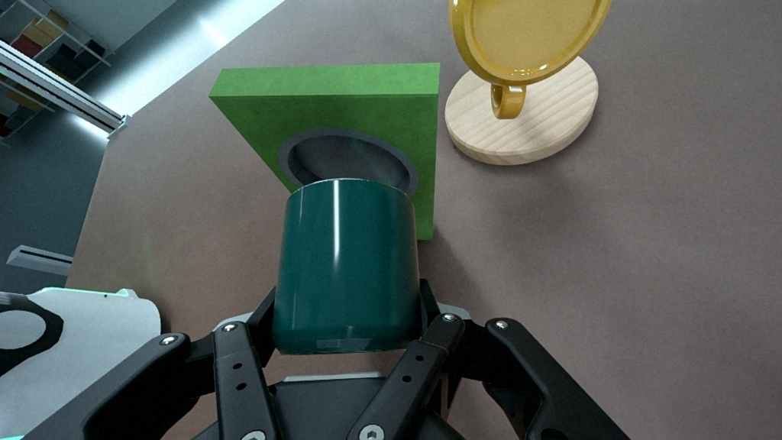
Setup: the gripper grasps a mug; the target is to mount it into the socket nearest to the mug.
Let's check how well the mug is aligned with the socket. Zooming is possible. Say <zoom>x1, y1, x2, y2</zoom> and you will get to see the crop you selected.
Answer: <zoom>220, 60, 550, 390</zoom>
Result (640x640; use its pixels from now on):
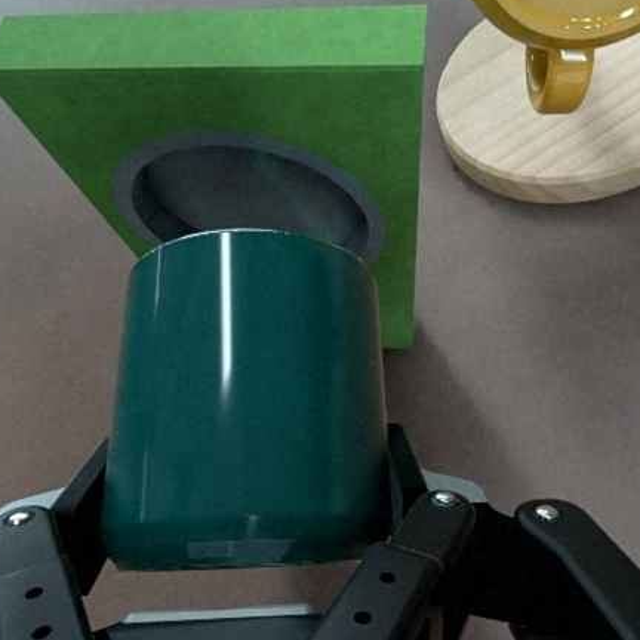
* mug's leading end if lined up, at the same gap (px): (237, 299)
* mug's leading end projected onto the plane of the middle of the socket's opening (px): (269, 219)
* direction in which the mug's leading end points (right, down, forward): [-0.04, -0.90, 0.43]
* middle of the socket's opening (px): (252, 225)
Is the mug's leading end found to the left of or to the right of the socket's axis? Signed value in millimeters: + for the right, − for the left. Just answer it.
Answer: 5
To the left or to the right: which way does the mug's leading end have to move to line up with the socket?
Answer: left
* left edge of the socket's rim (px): (131, 199)
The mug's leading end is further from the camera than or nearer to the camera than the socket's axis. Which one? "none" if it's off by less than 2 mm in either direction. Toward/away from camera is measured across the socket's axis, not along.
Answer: nearer
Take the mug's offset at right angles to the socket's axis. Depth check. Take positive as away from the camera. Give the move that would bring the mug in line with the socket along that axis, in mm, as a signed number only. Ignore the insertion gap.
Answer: +6
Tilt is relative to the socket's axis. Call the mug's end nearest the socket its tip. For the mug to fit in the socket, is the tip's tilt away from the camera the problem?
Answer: Yes
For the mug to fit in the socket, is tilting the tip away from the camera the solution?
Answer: No
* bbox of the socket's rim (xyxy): [131, 145, 369, 280]
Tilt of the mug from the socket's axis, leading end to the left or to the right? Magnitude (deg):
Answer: 8° left
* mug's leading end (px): (255, 294)
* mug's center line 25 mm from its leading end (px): (254, 374)
